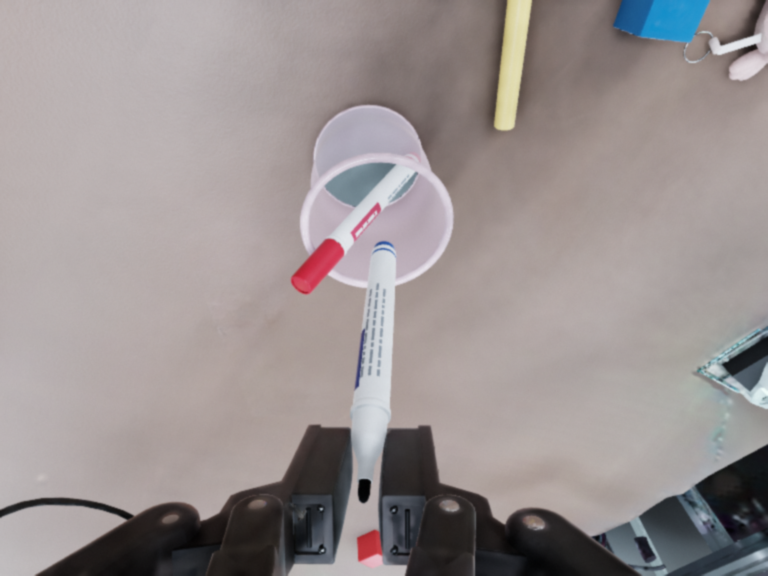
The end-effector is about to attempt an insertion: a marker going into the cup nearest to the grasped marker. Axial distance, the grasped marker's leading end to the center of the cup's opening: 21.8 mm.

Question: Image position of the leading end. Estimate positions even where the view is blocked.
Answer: (384, 249)
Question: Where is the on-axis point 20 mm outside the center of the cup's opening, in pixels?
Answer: (381, 248)
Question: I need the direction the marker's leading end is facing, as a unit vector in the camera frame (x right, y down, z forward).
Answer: [0.05, -0.63, 0.77]
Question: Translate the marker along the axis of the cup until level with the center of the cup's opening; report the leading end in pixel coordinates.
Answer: (380, 228)
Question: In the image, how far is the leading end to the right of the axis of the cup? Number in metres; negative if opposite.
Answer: 0.0014
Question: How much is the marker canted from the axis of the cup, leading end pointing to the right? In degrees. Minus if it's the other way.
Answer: 8
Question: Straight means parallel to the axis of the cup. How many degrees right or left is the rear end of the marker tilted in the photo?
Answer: 8° left.
